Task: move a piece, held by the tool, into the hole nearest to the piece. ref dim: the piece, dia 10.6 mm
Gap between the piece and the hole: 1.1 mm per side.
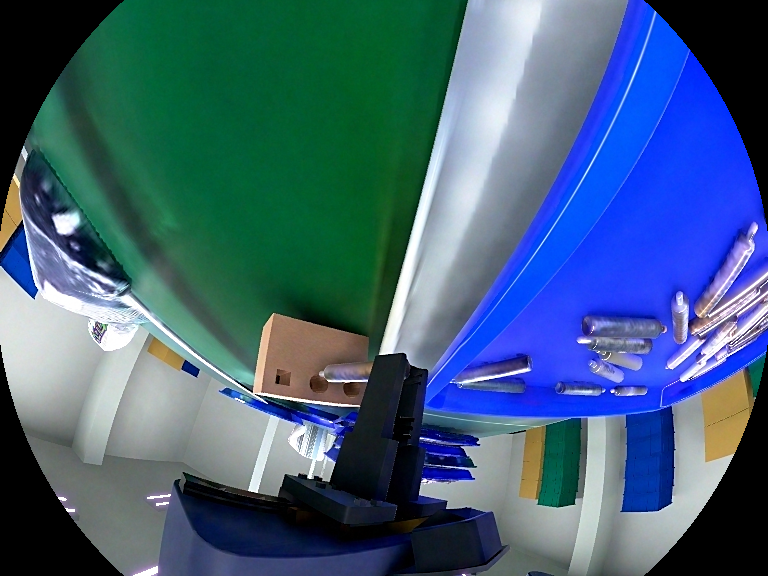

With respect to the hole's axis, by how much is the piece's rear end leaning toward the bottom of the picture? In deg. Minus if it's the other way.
+7
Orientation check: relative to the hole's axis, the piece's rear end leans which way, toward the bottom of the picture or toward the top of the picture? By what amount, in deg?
down, 7°
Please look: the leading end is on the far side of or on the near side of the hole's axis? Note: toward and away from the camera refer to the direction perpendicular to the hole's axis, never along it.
far side
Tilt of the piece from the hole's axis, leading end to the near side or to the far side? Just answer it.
near side
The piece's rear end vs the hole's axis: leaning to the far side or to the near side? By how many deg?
far side, 14°
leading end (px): (320, 373)
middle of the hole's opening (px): (319, 383)
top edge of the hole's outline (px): (316, 373)
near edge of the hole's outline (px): (309, 385)
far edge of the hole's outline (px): (328, 381)
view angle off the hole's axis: 21°
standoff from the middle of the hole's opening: 0.5 mm
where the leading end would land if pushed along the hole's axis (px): (320, 373)
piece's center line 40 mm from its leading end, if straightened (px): (349, 366)
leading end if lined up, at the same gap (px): (319, 383)
